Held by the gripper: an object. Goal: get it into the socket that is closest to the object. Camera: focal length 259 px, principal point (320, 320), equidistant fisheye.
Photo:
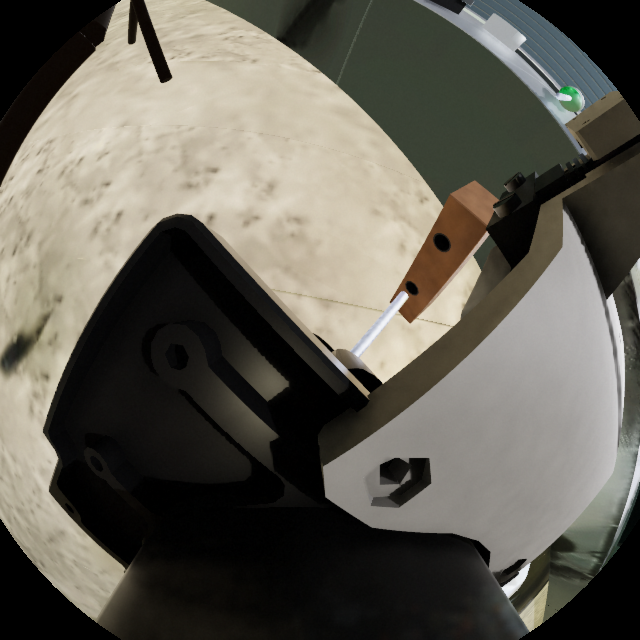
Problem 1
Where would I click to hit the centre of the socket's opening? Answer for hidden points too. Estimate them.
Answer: (411, 288)
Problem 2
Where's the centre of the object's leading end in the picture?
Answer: (404, 294)
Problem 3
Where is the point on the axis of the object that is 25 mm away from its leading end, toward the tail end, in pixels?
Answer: (382, 321)
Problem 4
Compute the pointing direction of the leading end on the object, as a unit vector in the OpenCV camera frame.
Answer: [0.66, -0.65, 0.38]
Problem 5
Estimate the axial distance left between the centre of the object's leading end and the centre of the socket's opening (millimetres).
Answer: 8.8 mm
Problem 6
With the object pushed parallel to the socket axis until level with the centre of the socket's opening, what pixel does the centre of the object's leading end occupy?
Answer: (413, 287)
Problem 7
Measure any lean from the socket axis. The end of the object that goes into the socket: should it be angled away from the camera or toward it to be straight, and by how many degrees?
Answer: Toward the camera, 5°
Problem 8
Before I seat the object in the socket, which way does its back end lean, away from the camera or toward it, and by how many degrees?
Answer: Toward the camera, by 5 degrees.
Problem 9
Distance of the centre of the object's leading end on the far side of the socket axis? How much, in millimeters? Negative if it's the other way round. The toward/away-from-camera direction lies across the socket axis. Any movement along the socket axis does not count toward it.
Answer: -1.5
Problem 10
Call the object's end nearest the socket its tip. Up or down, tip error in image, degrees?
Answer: Up 9°
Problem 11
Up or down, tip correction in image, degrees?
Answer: Down 9°
